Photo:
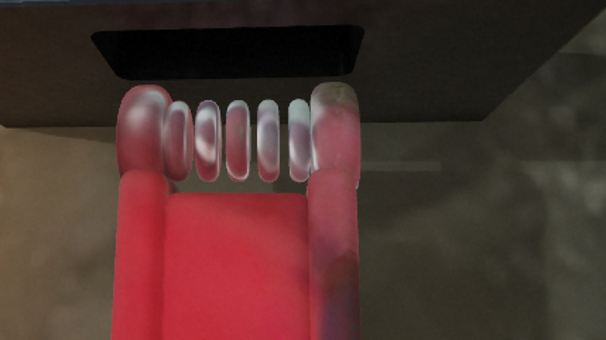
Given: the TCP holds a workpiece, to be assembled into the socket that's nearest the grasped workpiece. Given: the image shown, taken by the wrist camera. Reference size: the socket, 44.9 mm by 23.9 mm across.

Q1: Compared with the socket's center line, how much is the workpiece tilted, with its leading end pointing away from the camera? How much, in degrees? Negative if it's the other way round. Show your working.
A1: If it were straight, the workpiece would be seen about 71° from end-on
It's seen about 74° from end-on
Its back end leans 74 - 71 = 3° further from the camera, so its leading end points nearer to the camera
Final answer: -3
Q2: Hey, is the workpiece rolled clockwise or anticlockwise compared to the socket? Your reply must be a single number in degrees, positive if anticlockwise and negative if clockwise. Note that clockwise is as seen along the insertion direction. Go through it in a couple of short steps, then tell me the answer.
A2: Across its leading end, its midline runs from [132, 87] to [351, 84]
Matched to the socket, that would run from [131, 86] to [351, 84]
So it's rolled about 1° anticlockwise
Final answer: +1
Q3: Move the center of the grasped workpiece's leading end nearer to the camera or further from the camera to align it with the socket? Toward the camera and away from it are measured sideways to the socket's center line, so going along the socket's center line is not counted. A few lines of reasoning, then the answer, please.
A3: Leading end at [240, 85], socket at [229, 55]
Gap along the axis ≈ 2.8 mm
Pushed straight in, it lands at [240, 71]
Its miss has a component of 16.1 px further from the camera
Scale that way ≈ 1.97 px/mm
Offset = 16.1 / 1.97 = 8.2 mm
Final answer: Nearer
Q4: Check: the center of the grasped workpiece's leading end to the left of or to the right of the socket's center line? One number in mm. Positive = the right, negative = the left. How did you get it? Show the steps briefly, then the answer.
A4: Leading end at [240, 85], socket at [229, 55]
Gap along the axis ≈ 2.8 mm
Pushed straight in, it lands at [240, 71]
Its miss has a component of 10.8 px to the right
Scale that way ≈ 5.49 px/mm
Offset = 10.8 / 5.49 = 2.0 mm
Final answer: +2.0
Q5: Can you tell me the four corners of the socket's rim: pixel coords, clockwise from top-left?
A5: [85, 31], [367, 24], [351, 76], [120, 80]
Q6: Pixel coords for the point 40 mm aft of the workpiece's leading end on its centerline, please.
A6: [238, 310]
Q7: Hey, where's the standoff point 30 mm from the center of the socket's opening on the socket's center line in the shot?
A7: [228, 228]
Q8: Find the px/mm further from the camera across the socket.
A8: 2.1
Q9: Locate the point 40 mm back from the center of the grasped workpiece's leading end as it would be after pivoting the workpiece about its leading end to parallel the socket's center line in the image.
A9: [240, 310]
